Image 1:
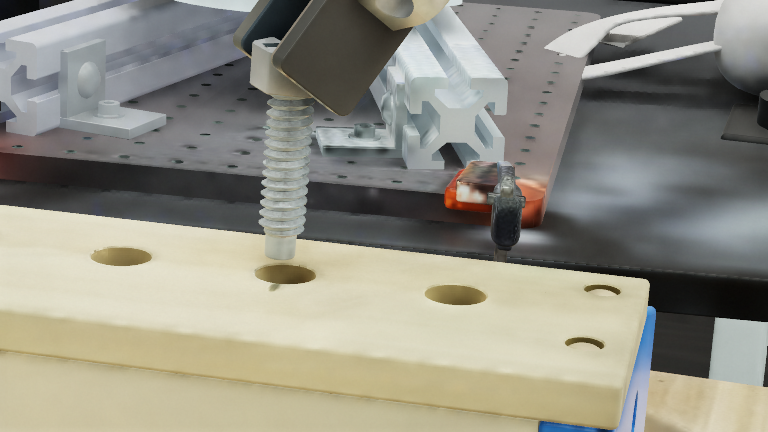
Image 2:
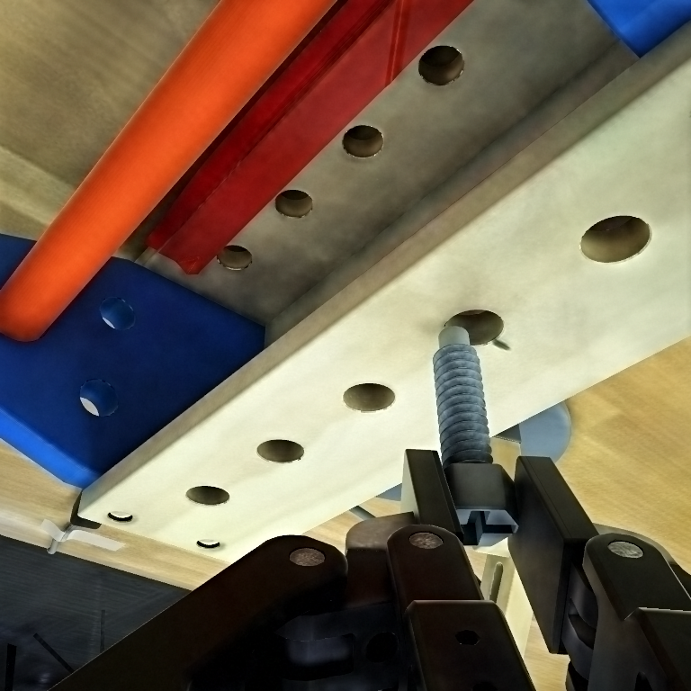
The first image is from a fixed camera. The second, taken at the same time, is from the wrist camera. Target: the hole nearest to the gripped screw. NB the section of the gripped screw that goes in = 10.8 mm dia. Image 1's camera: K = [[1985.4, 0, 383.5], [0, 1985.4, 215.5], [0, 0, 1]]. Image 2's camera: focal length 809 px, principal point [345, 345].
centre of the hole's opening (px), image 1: [285, 273]
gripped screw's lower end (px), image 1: [279, 256]
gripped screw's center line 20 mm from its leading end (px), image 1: [285, 175]
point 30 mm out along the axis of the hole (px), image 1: [290, 150]
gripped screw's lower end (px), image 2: [453, 334]
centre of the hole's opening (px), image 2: [474, 328]
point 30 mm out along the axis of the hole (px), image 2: [486, 434]
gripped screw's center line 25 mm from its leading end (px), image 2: [462, 420]
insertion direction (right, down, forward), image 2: [0.00, -0.80, 0.60]
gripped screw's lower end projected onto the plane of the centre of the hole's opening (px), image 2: [452, 326]
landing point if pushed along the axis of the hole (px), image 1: [279, 266]
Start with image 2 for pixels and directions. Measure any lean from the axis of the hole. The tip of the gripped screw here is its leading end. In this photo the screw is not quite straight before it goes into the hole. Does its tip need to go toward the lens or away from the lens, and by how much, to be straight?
Toward the lens, 2°
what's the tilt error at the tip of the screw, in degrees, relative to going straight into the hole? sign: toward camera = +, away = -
-2°
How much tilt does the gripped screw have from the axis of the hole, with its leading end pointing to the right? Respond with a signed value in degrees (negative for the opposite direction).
-1
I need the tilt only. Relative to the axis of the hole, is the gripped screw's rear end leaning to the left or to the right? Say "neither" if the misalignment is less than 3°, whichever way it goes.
neither
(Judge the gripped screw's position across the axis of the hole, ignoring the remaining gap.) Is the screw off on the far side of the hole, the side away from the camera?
No
